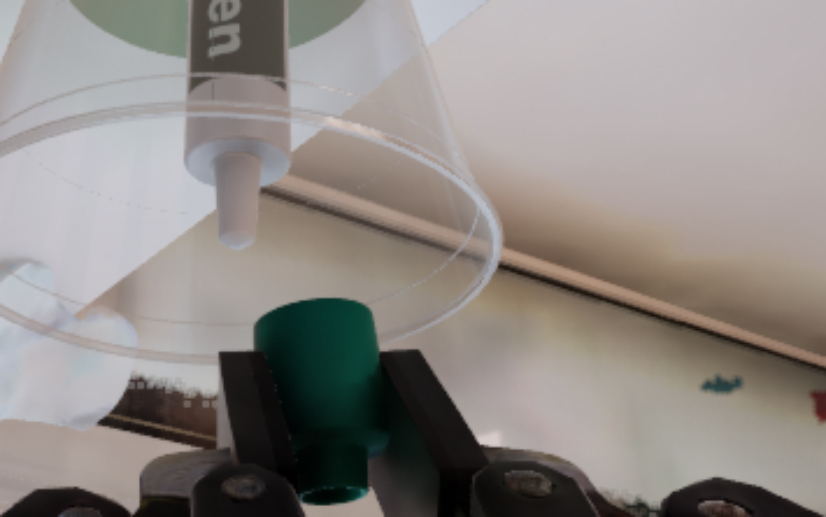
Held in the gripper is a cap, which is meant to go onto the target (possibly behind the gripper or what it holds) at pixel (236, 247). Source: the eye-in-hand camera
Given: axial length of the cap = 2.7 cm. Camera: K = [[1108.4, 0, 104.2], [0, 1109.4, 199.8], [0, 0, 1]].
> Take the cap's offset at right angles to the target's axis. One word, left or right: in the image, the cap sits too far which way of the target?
right
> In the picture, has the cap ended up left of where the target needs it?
No
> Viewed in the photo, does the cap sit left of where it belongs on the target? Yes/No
No
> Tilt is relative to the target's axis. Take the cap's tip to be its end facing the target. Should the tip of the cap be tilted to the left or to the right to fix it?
The tip should be tilted to the right.
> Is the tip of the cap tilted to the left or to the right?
The tip is tilted to the left.
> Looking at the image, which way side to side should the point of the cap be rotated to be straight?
Right
